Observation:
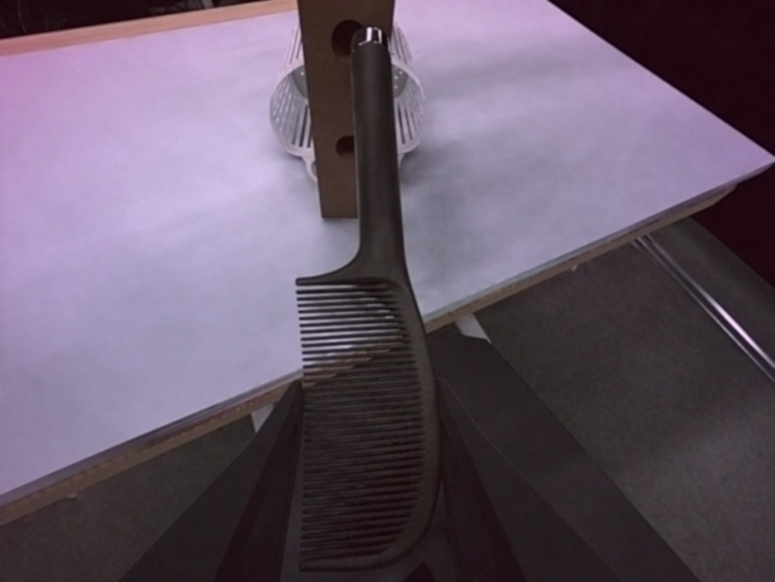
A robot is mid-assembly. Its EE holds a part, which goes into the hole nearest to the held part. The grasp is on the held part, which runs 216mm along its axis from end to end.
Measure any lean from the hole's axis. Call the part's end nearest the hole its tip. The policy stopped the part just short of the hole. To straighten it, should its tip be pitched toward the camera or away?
Its tip should be pitched away from the camera.
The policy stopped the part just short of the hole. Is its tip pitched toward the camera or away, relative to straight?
Its tip is pitched toward the camera.
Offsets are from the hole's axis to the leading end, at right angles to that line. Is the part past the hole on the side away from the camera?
No
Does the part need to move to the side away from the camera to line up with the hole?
Yes
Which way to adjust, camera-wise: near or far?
Far.
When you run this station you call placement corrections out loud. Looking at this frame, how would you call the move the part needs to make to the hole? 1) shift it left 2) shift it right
1
